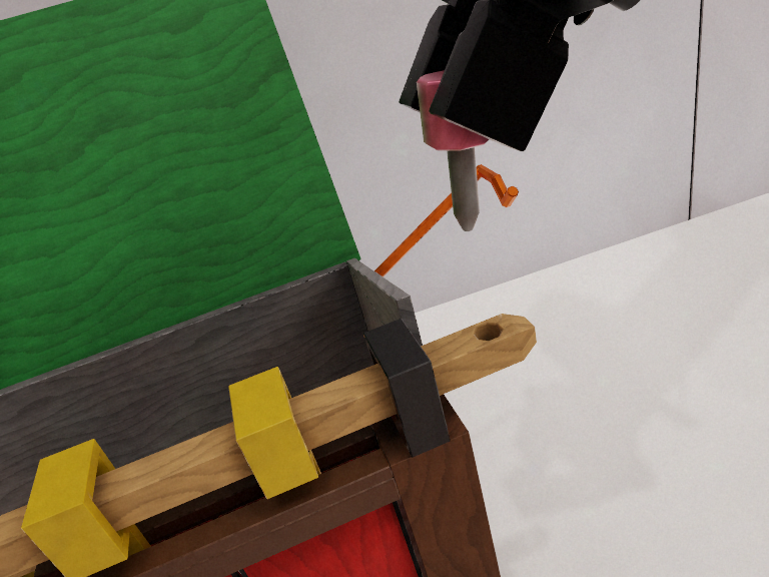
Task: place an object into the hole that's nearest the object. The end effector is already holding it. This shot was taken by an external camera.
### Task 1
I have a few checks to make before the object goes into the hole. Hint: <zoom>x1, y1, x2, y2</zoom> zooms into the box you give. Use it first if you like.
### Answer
<zoom>290, 80, 620, 410</zoom>
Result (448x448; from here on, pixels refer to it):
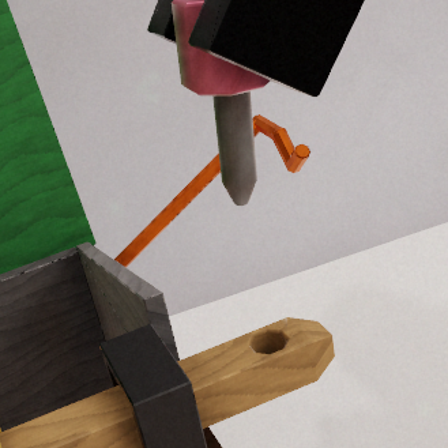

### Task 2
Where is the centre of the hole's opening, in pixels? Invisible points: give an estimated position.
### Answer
[268, 341]

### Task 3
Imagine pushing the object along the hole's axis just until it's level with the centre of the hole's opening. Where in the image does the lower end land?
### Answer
[265, 340]

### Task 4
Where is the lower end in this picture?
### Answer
[241, 204]

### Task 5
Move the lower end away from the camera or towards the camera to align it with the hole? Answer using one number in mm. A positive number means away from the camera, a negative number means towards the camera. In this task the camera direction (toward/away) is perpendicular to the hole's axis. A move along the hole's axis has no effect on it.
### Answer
-0.5

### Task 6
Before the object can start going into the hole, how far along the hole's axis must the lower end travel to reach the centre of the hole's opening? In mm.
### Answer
26.9 mm

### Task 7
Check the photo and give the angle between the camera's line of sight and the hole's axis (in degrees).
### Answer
52

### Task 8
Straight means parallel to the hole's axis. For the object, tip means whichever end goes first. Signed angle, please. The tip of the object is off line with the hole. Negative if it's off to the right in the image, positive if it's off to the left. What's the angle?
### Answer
4°

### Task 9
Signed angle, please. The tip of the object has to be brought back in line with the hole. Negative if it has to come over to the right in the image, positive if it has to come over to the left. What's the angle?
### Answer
-4°

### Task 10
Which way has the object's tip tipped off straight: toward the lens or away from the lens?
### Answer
Toward the lens, by 4°.

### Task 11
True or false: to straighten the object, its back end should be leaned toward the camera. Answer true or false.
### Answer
true

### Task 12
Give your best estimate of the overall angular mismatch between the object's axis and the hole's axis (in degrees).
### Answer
5
